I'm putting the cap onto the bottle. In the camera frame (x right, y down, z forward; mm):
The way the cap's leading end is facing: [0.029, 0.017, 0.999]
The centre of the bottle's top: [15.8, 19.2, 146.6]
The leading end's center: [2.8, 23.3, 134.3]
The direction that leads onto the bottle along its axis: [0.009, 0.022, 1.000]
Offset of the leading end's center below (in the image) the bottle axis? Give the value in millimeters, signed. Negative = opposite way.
4.3
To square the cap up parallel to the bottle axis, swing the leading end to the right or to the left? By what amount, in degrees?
1° left
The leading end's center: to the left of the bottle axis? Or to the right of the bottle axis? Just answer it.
left
